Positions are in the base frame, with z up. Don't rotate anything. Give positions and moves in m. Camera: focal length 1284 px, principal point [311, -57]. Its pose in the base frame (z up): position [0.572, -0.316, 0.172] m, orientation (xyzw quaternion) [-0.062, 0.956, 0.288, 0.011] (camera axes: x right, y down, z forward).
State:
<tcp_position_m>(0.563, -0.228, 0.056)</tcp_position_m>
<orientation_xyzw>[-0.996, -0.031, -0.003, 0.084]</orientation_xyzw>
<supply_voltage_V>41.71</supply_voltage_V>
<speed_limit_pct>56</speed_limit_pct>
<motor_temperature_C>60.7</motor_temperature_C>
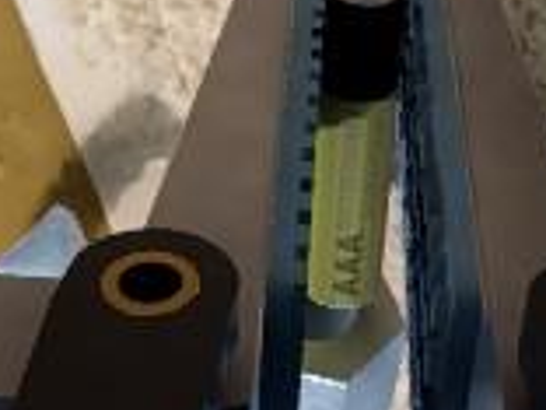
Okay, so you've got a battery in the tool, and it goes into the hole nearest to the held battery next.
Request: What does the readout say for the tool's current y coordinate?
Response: -0.228 m
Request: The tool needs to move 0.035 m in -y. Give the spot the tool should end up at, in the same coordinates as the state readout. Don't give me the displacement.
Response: (0.563, -0.263, 0.056)
